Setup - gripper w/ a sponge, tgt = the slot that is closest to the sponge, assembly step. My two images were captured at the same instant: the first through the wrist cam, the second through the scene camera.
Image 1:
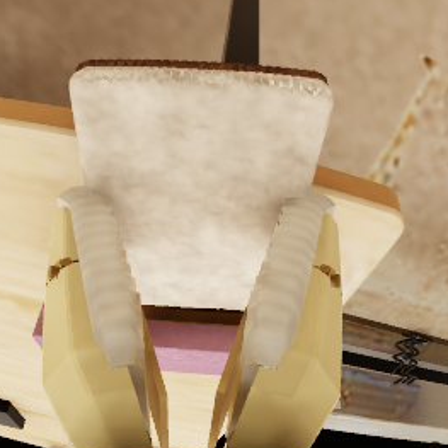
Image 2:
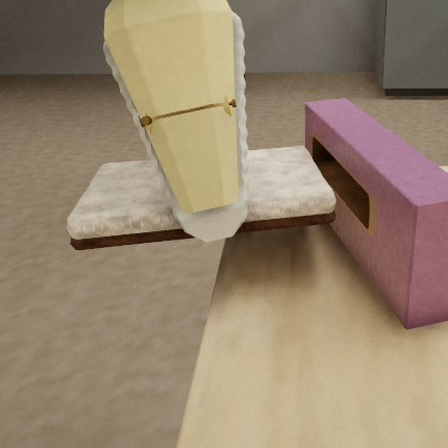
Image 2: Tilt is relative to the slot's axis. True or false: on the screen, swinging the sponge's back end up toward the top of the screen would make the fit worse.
True
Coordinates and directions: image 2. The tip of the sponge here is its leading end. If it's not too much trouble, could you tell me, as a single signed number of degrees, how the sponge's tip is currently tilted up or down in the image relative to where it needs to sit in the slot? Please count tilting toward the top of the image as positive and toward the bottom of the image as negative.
-2°
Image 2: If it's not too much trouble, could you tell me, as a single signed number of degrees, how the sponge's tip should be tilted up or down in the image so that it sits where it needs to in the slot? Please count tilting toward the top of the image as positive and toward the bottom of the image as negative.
+2°
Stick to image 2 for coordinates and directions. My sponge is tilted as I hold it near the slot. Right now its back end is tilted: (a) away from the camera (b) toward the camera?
a
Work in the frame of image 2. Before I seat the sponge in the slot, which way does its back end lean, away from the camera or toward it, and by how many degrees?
Away from the camera, by 7 degrees.
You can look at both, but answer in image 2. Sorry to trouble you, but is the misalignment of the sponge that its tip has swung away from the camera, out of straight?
No
